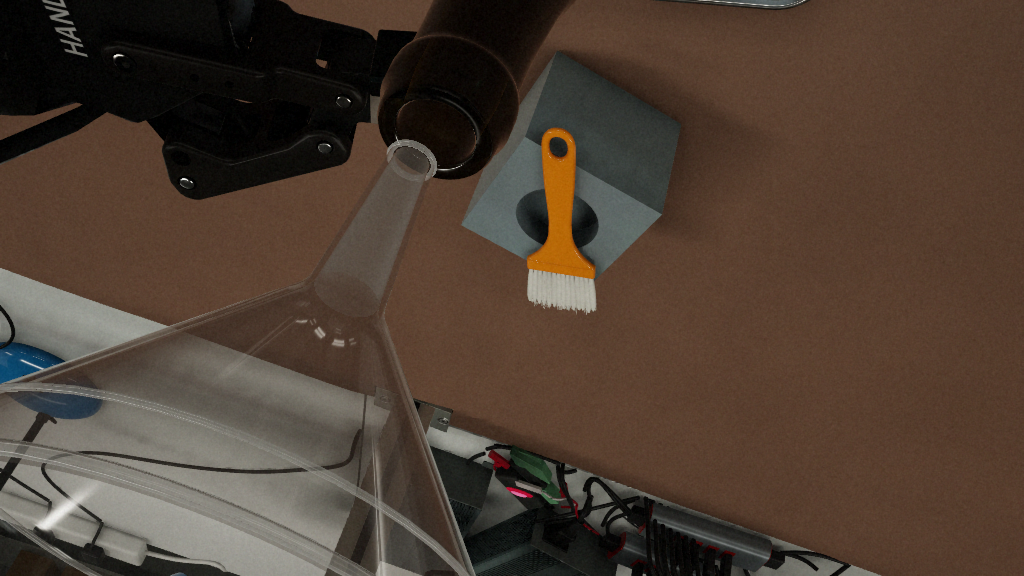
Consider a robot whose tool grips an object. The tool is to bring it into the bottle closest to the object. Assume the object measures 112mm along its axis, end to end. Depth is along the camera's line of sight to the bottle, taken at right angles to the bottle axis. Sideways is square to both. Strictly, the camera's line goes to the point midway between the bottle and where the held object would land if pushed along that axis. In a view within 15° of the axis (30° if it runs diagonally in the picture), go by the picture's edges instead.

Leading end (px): x=413, y=158
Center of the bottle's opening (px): x=434, y=135
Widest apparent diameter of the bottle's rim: 87 px
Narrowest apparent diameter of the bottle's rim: 61 px
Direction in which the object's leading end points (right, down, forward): [0.26, -0.74, 0.62]
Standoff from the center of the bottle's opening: 6 mm
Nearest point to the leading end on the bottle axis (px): x=427, y=150
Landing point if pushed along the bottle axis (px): x=420, y=143

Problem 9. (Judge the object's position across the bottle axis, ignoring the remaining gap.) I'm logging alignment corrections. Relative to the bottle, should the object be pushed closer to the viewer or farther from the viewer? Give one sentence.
It should be pushed closer to the viewer.

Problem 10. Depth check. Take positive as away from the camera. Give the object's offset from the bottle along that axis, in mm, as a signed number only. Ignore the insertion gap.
+4

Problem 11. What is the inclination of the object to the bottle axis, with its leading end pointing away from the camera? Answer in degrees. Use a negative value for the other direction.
0.2

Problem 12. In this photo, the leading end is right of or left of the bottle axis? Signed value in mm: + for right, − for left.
-2

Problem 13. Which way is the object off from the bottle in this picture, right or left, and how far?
Left, 2 mm
